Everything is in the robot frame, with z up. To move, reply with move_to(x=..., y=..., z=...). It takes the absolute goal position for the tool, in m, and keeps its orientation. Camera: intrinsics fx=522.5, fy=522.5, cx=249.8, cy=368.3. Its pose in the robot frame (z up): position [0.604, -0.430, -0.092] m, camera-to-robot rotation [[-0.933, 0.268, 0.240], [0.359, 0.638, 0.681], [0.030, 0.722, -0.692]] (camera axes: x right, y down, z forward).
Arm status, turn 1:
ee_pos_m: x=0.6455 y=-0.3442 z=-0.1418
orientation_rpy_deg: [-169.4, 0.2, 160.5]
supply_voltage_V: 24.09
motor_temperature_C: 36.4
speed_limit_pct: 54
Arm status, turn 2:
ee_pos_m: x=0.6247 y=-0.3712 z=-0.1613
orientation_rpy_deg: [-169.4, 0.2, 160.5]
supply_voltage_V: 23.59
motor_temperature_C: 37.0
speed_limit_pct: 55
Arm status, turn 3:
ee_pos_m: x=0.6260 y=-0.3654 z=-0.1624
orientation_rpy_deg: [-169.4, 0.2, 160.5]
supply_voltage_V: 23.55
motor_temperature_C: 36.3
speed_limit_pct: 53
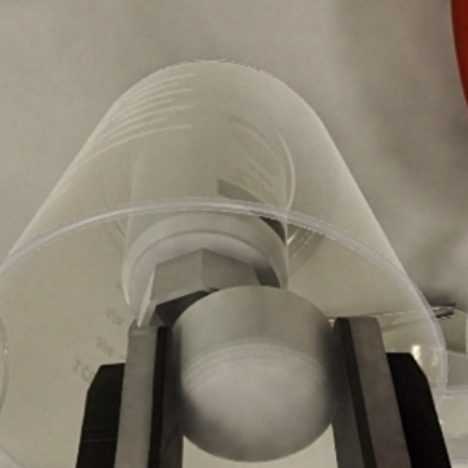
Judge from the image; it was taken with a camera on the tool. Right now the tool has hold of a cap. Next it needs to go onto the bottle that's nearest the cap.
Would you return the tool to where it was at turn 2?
move_to(x=0.6247, y=-0.3712, z=-0.1613)
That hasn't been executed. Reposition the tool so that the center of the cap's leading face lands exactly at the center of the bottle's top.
move_to(x=0.6346, y=-0.3690, z=-0.1675)
